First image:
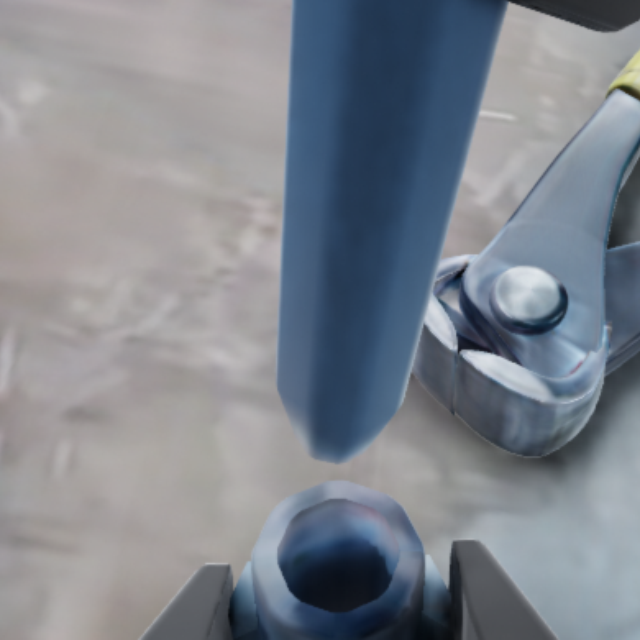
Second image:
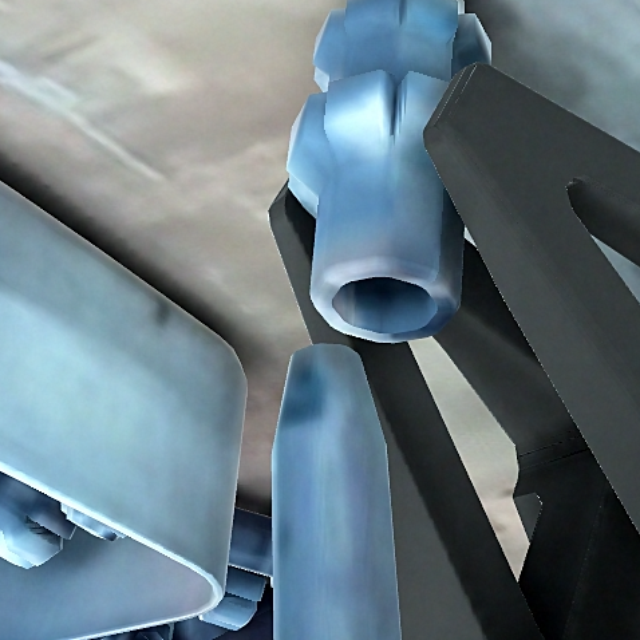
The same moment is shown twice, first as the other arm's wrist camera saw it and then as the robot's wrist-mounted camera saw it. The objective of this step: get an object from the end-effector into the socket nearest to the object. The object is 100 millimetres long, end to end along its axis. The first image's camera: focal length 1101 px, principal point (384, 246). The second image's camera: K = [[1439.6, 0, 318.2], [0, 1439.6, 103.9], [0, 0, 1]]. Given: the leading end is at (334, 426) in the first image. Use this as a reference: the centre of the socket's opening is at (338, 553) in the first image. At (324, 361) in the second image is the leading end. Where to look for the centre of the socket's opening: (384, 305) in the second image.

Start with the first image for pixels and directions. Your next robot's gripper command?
Swing the object's tail end 4° left and 5° to the far side, pivoting on its leading end. Move the object 7.0 mm to the near side. Then push it straight in.
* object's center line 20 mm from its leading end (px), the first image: (353, 297)
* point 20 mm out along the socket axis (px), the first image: (336, 431)
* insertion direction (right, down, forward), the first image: [-0.02, 0.66, 0.75]
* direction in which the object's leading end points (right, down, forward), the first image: [-0.10, 0.58, 0.81]
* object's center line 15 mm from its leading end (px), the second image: (331, 513)
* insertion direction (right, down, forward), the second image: [0.08, -0.76, 0.64]
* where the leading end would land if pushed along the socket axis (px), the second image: (332, 277)
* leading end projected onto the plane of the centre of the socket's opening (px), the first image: (335, 482)
